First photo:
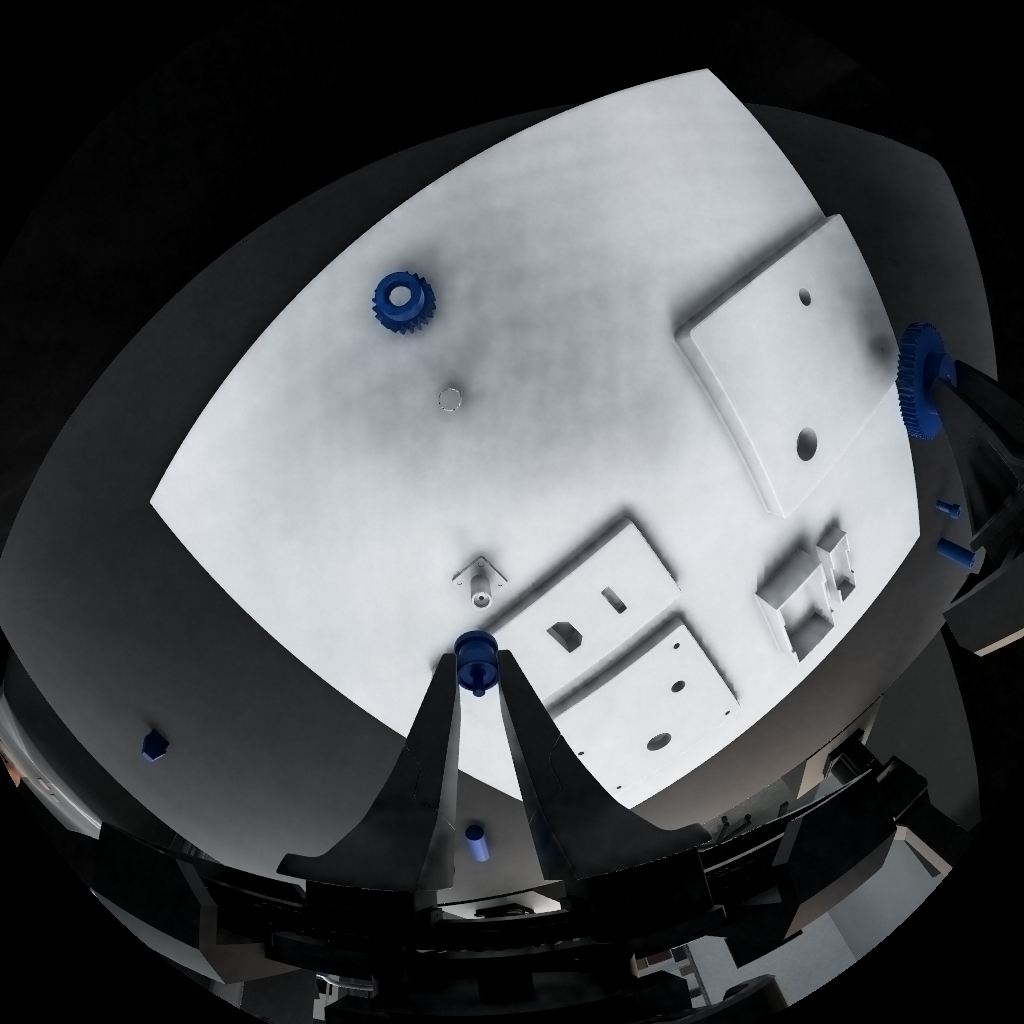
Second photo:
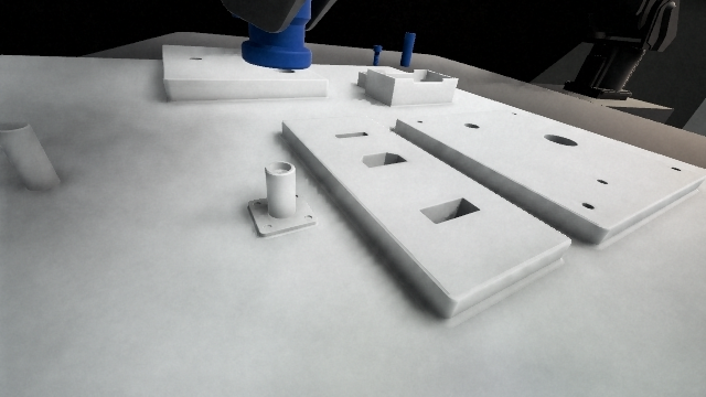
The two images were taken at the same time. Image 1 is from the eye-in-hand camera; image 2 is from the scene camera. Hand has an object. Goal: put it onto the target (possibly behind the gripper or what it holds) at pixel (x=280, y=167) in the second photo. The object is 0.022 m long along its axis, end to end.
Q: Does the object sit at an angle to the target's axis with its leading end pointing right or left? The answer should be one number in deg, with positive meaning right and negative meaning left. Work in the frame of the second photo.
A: -1.4

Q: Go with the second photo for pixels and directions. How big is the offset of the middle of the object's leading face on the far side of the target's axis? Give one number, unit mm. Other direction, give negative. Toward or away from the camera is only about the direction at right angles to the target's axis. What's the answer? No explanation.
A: -3.7

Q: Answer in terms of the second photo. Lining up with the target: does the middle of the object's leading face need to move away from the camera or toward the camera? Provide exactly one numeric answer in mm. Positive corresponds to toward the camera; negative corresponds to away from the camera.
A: -3.7
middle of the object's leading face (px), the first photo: (475, 647)
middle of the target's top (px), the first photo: (481, 600)
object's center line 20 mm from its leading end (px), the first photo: (478, 688)
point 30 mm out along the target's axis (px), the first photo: (485, 646)
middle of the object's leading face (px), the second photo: (277, 63)
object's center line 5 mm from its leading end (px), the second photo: (277, 37)
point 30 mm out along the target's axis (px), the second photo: (275, 48)
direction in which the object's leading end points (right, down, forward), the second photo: [-0.13, 0.83, 0.54]
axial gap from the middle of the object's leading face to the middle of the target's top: 27.5 mm
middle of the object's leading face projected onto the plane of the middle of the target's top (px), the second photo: (282, 173)
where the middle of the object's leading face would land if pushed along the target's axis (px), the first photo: (473, 605)

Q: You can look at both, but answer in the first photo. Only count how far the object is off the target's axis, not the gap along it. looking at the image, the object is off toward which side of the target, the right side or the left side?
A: the left side

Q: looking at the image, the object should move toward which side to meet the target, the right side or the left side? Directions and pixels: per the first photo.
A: the right side
